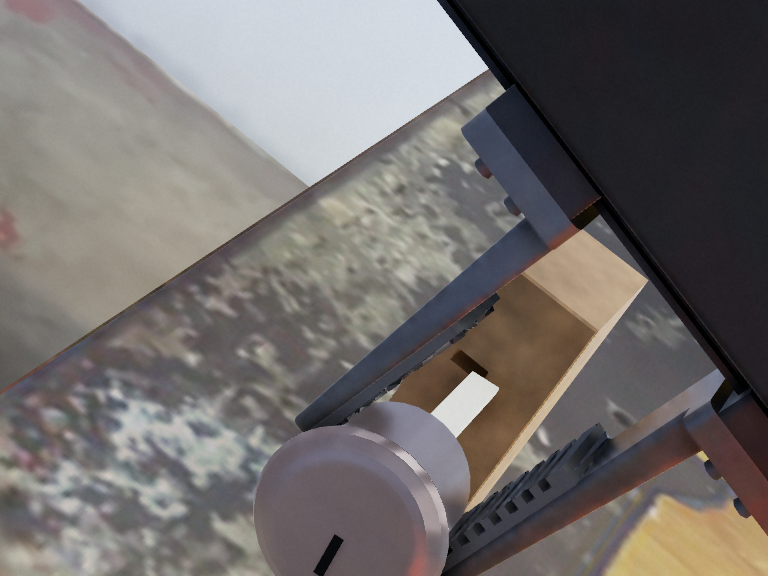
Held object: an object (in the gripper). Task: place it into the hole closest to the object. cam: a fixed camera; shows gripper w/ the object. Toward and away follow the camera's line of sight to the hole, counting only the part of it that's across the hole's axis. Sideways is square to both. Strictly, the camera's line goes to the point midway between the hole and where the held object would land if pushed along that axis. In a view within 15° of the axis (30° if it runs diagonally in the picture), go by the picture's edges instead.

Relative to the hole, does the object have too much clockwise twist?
No.

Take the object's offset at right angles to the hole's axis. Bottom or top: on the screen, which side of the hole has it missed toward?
bottom

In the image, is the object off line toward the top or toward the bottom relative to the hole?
Toward the bottom

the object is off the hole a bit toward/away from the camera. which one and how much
toward, 1.7 mm

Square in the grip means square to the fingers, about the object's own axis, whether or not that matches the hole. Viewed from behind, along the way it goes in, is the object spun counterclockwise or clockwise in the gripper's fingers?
counterclockwise

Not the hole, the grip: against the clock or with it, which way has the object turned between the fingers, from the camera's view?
against

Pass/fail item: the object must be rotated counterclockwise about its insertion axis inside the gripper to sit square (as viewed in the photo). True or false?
False

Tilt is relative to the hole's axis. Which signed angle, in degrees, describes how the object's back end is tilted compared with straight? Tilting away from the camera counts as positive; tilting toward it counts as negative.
-8°
